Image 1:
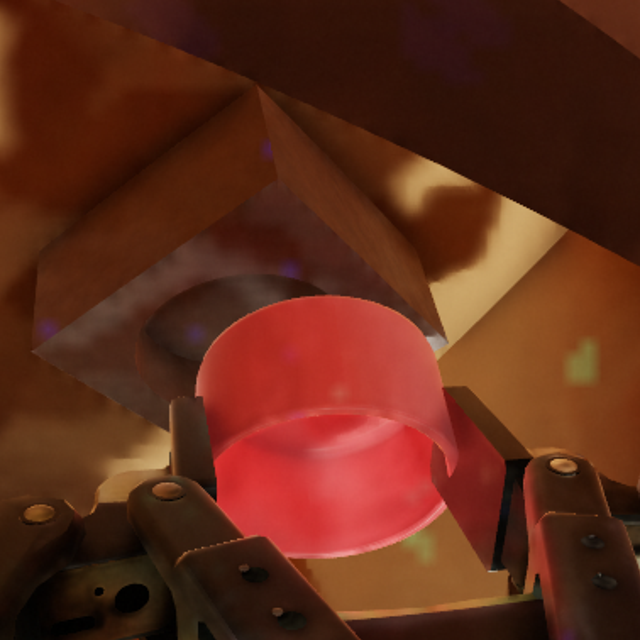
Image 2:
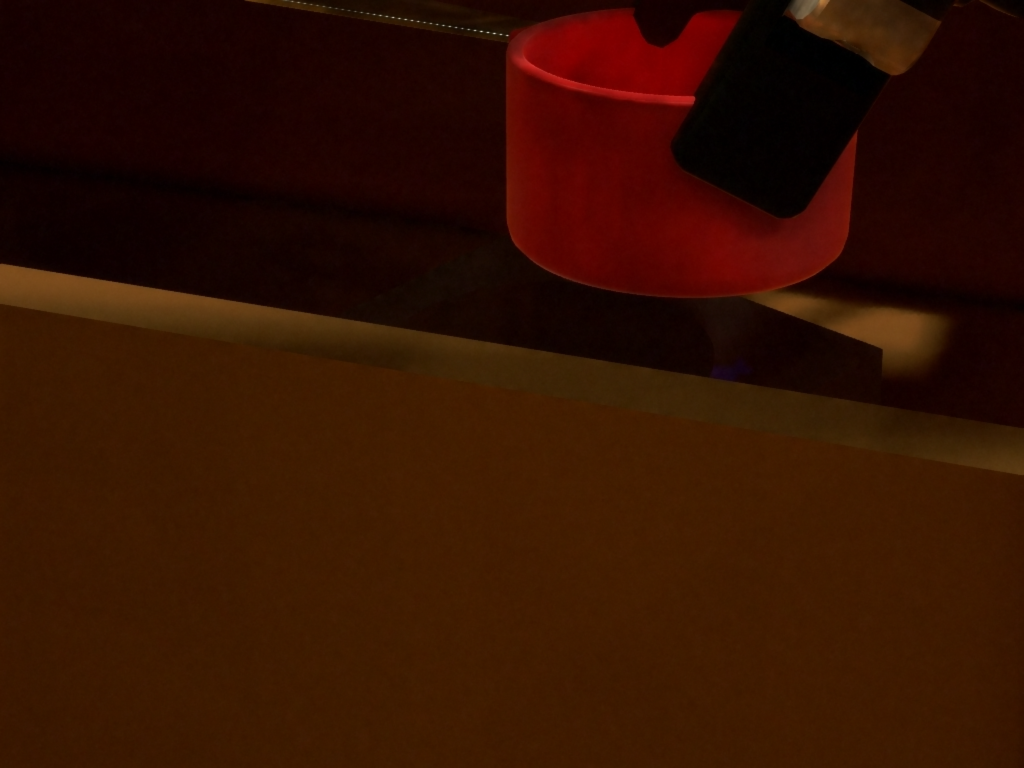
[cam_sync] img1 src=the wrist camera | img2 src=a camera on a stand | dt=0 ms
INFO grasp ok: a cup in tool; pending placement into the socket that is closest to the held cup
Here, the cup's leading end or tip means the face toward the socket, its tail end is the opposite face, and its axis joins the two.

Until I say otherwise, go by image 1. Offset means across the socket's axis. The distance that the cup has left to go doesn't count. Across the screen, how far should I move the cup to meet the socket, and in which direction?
15.9 mm to the left
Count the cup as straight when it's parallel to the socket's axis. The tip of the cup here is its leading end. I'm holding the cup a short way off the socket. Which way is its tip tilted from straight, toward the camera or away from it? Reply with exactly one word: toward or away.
away
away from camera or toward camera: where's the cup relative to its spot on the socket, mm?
toward camera, 17.2 mm
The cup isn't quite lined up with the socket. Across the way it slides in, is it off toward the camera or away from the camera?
toward
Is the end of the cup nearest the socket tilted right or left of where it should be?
right
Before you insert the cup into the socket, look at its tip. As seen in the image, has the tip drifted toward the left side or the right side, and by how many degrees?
The right side, 5 degrees
